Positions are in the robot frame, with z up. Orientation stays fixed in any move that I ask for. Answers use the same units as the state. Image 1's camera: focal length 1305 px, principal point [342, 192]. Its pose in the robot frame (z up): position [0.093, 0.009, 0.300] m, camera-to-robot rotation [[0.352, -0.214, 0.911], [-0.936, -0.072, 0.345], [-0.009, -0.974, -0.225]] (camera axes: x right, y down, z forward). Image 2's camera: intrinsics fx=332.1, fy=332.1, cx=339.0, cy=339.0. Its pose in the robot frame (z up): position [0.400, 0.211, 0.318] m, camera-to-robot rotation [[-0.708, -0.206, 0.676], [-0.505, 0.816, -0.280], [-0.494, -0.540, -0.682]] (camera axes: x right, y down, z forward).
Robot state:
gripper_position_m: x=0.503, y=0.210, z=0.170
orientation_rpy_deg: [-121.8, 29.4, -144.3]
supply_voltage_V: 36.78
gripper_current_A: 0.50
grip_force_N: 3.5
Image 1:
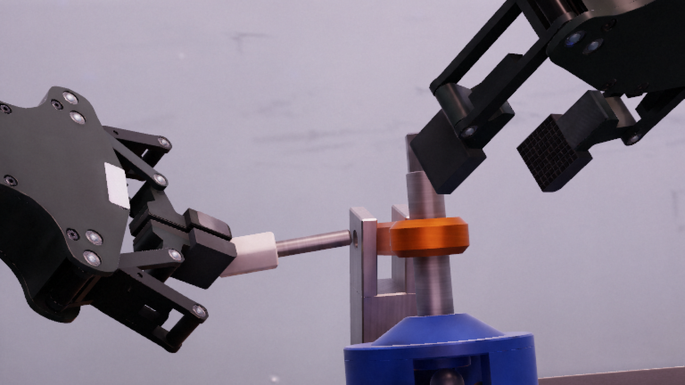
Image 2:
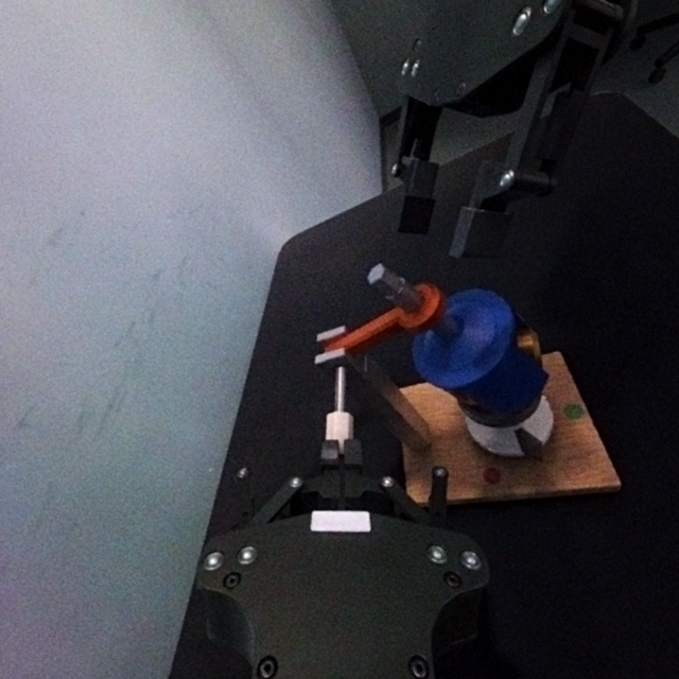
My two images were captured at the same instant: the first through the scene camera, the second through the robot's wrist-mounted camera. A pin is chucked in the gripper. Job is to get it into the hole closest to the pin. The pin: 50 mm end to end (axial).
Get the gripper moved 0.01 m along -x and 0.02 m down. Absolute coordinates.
x=0.493, y=0.210, z=0.150
